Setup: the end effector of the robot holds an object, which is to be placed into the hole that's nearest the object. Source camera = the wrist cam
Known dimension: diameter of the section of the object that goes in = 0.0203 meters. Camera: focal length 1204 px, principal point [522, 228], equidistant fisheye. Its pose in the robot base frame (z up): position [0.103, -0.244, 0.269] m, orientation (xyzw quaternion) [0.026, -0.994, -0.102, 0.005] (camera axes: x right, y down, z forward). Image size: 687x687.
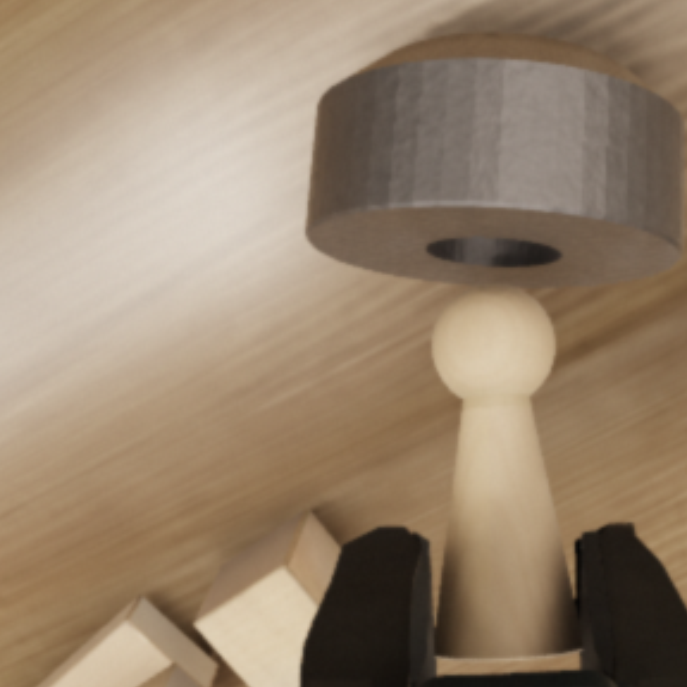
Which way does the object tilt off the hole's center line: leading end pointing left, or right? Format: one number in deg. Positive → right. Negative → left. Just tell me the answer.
-5
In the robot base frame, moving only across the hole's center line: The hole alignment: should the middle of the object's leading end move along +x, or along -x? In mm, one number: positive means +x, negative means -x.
-0.2
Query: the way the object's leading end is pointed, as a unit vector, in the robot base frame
[0.10, -0.90, -0.44]
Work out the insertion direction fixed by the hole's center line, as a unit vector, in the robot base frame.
[0.00, -0.91, -0.42]
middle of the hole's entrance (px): [493, 252]
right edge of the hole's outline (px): [562, 256]
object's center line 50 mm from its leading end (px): [505, 588]
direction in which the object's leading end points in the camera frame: [-0.05, -0.97, 0.24]
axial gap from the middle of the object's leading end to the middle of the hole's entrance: 5.6 mm
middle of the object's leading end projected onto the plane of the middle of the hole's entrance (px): [492, 252]
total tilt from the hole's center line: 6 degrees
